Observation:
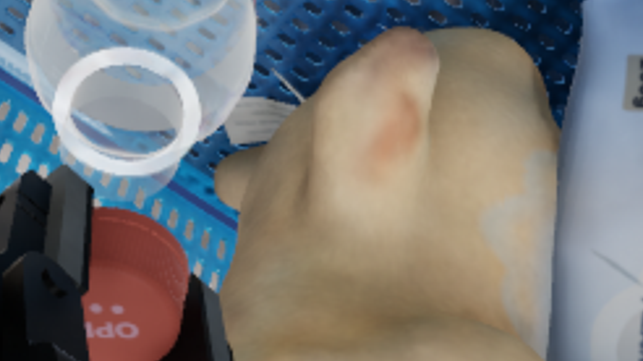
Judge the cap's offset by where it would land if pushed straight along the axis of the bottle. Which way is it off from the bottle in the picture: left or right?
Right

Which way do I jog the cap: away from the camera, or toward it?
toward

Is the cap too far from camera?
Yes

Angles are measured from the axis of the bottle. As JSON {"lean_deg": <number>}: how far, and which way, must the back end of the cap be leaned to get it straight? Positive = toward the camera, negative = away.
{"lean_deg": 6}

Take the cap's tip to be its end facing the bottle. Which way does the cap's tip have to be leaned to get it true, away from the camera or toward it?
Away

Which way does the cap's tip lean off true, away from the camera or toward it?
Toward
